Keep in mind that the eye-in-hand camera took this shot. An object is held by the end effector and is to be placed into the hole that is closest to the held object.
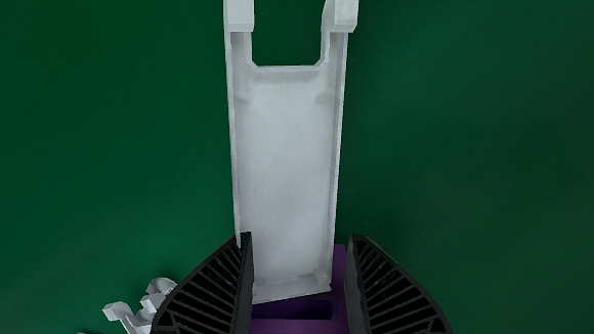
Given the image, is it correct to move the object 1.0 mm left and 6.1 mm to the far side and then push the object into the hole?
Not yet. That move goes the wrong way. Twist the object 15 degrees clockwise, as seen from its back end. Shift the object 1.0 mm left and 6.1 mm to the near side. Then slide it straight in.
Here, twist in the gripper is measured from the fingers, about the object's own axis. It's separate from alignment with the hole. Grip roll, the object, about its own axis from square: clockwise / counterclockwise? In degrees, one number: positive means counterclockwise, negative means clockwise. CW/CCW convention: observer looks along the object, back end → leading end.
+17
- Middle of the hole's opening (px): [283, 308]
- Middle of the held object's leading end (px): [286, 290]
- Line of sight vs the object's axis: 51 degrees
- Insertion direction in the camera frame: [-0.01, 0.92, 0.39]
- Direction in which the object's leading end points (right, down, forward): [-0.01, 0.92, 0.40]
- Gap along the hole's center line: 3.9 mm
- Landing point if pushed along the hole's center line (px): [286, 298]
